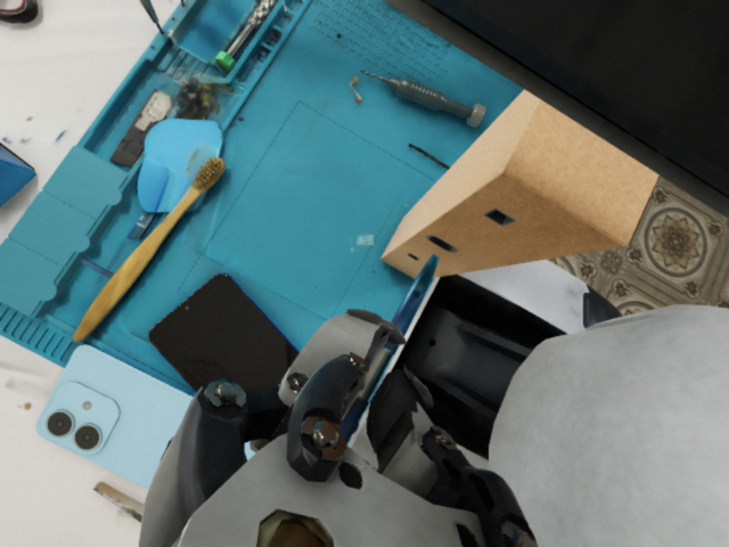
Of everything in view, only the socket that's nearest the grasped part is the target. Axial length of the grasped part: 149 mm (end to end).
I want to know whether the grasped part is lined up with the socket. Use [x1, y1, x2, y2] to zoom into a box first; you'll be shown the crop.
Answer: [360, 220, 480, 340]
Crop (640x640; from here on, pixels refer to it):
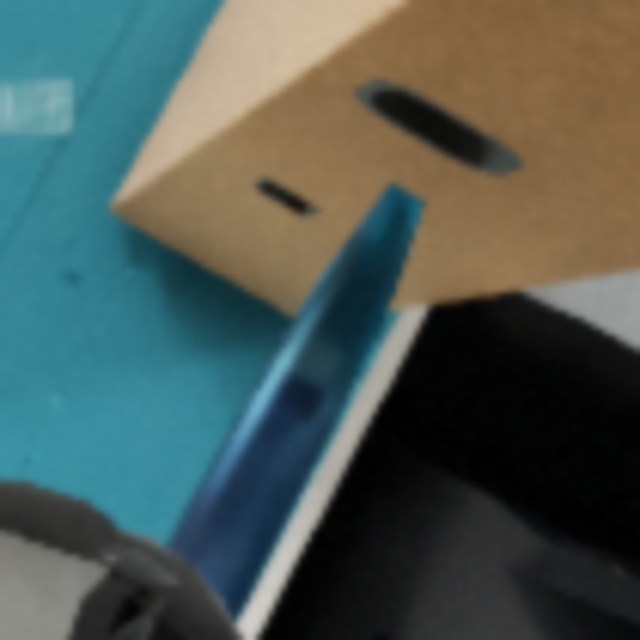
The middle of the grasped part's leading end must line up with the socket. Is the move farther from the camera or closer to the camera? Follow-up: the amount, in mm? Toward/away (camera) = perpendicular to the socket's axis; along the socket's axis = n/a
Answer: 2.8 mm farther
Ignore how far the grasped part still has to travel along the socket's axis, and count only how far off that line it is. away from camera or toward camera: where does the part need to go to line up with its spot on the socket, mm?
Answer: away from camera, 2.8 mm
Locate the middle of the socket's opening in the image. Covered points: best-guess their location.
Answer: [437, 128]
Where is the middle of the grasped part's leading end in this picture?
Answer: [407, 192]
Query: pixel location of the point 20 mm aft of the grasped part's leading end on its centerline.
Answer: [301, 393]
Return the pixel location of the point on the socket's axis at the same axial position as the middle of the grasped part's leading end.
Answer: [400, 198]
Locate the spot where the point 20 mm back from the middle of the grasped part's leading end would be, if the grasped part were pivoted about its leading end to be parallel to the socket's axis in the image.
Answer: [301, 393]
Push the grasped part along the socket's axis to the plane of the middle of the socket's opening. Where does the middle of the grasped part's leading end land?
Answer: [445, 121]
